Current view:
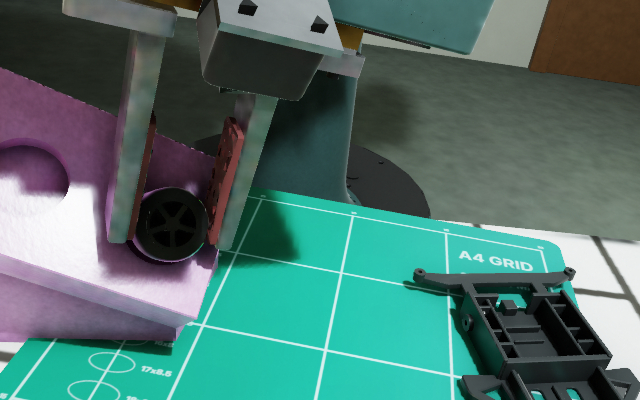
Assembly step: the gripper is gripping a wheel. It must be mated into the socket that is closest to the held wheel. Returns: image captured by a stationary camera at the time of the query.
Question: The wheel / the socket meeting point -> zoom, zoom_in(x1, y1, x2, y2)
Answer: zoom_in(50, 140, 200, 290)
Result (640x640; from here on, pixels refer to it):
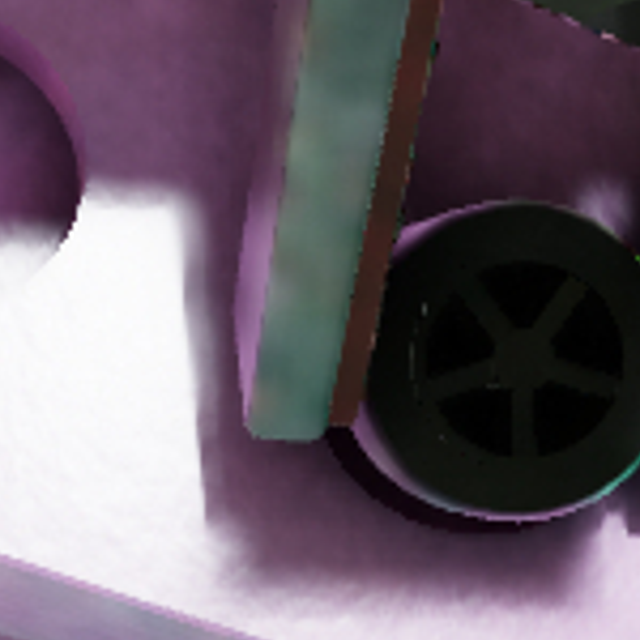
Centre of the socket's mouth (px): (480, 372)
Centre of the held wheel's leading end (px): (493, 360)
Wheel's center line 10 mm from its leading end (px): (521, 359)
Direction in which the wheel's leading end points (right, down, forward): [-0.44, 0.04, 0.90]
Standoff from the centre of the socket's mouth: 4 mm
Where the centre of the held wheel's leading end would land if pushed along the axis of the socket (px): (483, 371)
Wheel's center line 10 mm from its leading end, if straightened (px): (522, 328)
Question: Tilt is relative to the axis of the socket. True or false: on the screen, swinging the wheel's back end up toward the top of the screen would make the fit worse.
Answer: False
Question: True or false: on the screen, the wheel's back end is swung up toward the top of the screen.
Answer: False
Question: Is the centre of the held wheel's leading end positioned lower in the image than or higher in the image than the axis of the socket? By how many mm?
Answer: 0 mm
